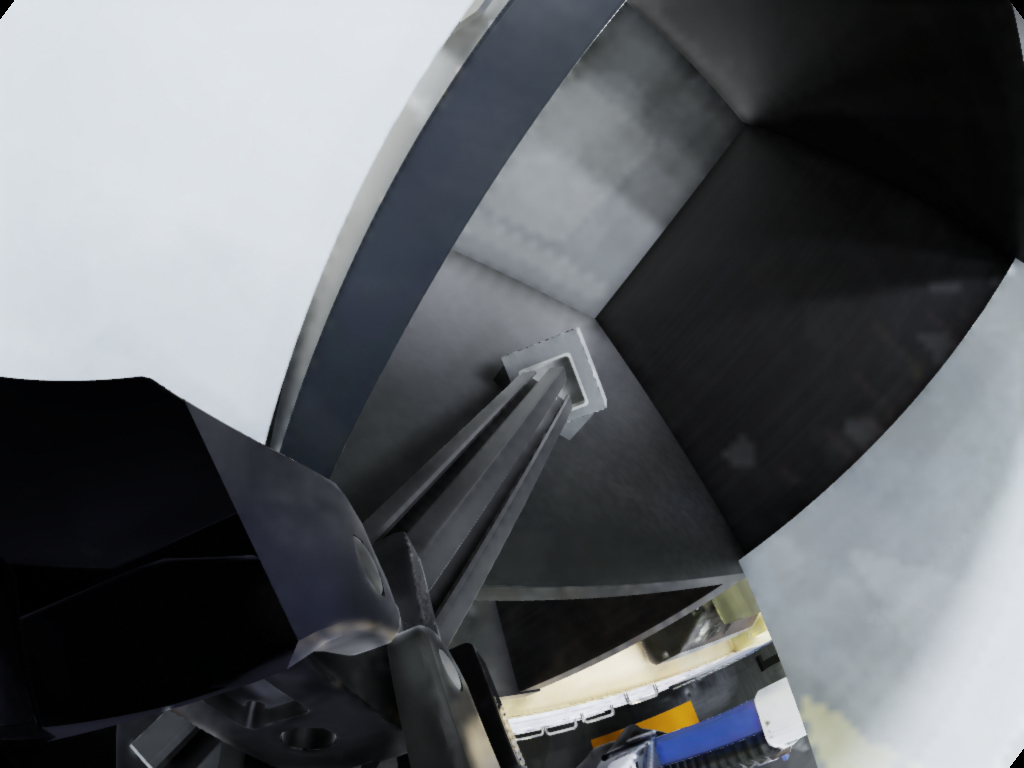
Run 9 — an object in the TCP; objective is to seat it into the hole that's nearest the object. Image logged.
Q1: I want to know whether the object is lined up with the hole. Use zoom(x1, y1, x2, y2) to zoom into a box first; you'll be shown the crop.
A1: zoom(480, 320, 630, 470)
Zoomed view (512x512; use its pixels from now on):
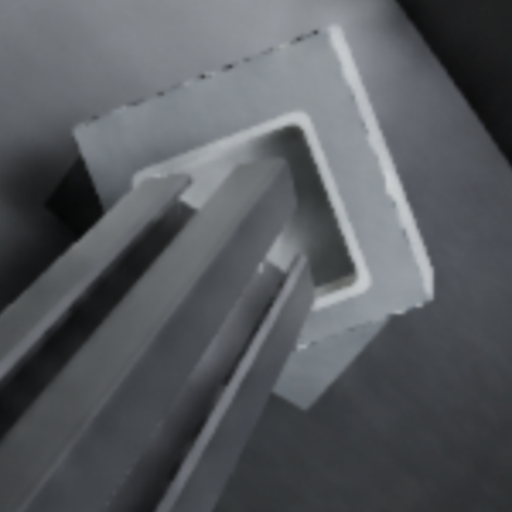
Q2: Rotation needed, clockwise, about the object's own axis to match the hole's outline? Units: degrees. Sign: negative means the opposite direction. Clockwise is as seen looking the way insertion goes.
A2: -10.9
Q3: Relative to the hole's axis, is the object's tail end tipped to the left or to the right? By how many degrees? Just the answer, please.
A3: left, 4.1°
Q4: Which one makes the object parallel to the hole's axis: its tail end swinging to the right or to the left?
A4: right
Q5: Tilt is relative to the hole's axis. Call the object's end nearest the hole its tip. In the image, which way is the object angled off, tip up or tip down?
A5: Tip up
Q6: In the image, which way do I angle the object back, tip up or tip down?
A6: Tip down
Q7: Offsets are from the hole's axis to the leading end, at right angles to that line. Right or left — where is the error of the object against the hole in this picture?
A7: Left
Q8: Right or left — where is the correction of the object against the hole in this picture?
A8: Right
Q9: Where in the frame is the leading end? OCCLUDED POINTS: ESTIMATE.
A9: x=227, y=242
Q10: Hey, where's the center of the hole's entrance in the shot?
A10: x=250, y=231
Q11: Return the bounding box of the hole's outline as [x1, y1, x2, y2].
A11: [140, 120, 361, 339]
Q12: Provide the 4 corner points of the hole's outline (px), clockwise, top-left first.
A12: x=140, y=181, x=299, y=120, x=361, y=282, x=202, y=339
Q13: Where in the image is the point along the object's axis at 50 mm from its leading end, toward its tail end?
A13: x=144, y=356
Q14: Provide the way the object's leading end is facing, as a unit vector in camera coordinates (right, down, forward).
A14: [0.29, -0.28, 0.92]
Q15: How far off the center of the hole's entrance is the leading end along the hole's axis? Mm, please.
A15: Unclear from nearly end-on: about 11 to 37 mm. A side view would help.
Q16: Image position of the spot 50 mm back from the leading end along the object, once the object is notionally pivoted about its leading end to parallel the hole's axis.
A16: x=171, y=302
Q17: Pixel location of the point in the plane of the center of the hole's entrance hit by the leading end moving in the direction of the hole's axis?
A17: x=239, y=230
